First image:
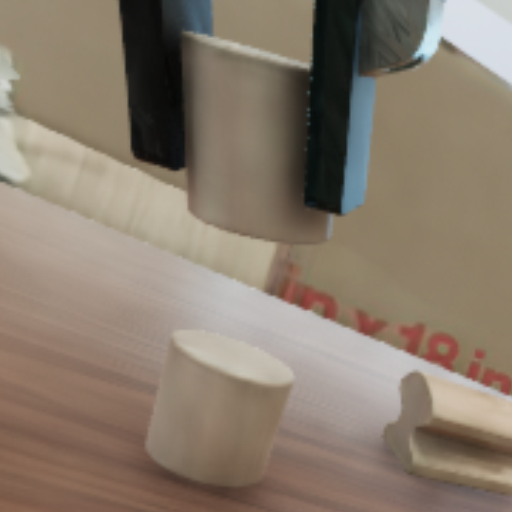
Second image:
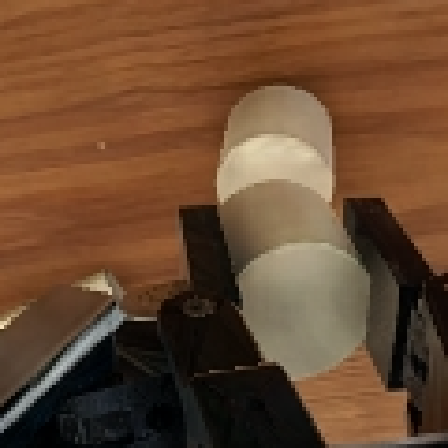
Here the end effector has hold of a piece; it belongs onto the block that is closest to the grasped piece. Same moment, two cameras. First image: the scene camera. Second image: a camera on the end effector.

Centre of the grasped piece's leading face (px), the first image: [261, 224]
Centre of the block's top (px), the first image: [235, 355]
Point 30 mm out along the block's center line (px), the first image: [268, 231]
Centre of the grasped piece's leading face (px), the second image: [271, 242]
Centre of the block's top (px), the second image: [274, 187]
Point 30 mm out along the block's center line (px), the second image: [270, 259]
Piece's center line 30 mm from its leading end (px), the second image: [299, 314]
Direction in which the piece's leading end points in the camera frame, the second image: [-0.09, -0.34, 0.93]
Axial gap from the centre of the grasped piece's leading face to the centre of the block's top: 31 mm
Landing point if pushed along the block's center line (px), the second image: [276, 168]
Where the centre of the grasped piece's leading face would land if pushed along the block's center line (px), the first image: [226, 359]
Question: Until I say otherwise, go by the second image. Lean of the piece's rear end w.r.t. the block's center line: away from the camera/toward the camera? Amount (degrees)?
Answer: Toward, 9.1°
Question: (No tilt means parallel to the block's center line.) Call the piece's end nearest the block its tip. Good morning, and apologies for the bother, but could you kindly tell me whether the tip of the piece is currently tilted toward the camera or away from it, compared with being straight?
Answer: Away
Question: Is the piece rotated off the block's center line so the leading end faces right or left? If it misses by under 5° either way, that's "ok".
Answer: Left
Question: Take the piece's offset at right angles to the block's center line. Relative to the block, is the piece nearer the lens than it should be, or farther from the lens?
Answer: Nearer
